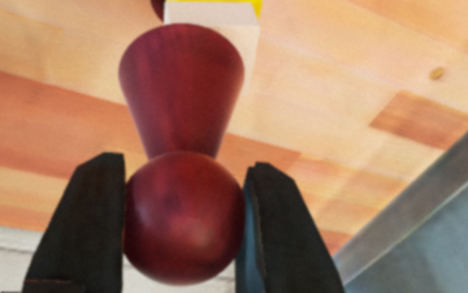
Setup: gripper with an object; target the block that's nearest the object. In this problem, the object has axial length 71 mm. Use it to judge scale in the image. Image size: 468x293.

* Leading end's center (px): (182, 74)
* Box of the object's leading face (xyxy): [118, 21, 244, 120]
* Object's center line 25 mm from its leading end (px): (182, 130)
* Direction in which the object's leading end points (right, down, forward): [-0.07, -0.69, 0.72]
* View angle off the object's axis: 38.5°
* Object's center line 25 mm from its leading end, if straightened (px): (191, 130)
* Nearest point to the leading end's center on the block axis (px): (212, 68)
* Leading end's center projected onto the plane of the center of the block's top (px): (181, 69)

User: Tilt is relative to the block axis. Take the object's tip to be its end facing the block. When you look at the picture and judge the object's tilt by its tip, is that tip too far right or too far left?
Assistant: The tip is too far right.

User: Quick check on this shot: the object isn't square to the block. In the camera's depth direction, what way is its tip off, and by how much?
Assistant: Away from the camera, 1.5°

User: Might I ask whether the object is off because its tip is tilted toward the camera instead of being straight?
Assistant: No

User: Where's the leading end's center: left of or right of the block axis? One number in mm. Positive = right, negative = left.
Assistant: -9.7

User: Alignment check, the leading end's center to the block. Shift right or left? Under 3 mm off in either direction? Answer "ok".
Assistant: Right
